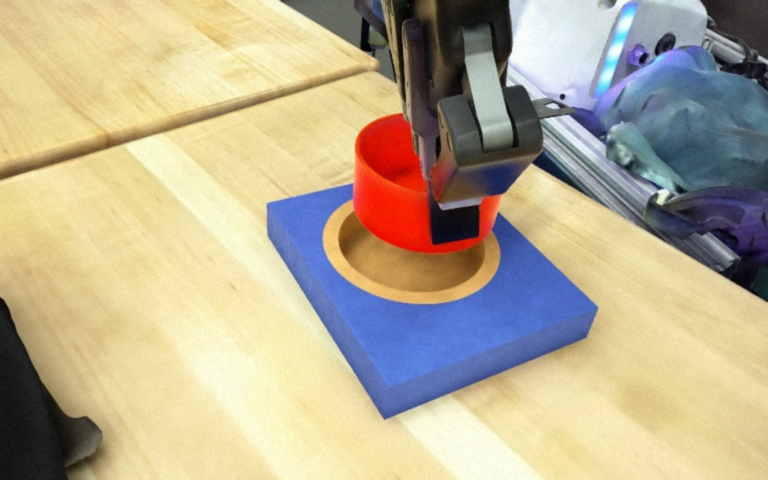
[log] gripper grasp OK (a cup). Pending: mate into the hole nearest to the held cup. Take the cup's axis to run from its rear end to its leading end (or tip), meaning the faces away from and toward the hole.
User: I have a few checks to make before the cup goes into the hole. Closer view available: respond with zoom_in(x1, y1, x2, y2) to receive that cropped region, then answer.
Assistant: zoom_in(240, 70, 550, 380)
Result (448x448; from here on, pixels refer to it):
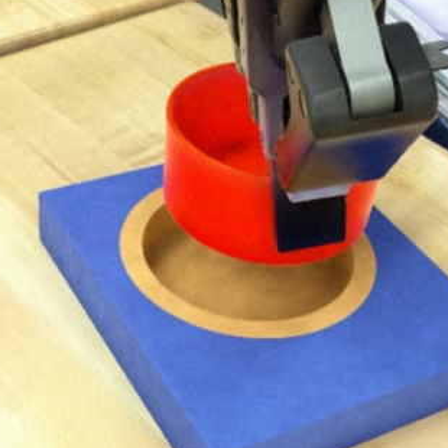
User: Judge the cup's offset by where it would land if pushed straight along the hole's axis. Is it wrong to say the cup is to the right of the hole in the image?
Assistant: No
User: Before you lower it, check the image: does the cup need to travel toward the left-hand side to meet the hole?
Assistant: Yes
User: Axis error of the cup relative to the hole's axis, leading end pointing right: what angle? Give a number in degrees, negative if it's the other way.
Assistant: 0
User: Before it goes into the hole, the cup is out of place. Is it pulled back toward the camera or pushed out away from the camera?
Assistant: Pushed out
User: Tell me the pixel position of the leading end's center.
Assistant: [265, 203]
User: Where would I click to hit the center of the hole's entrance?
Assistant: [248, 247]
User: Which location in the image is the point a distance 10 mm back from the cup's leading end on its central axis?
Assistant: [269, 179]
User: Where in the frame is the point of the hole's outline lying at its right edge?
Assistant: [354, 263]
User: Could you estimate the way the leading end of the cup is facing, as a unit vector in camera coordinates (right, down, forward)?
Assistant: [-0.10, 0.77, 0.63]
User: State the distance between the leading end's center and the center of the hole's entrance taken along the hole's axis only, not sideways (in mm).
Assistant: 10.4 mm
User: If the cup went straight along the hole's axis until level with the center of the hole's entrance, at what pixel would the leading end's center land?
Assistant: [261, 226]
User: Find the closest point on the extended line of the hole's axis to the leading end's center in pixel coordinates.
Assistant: [252, 223]
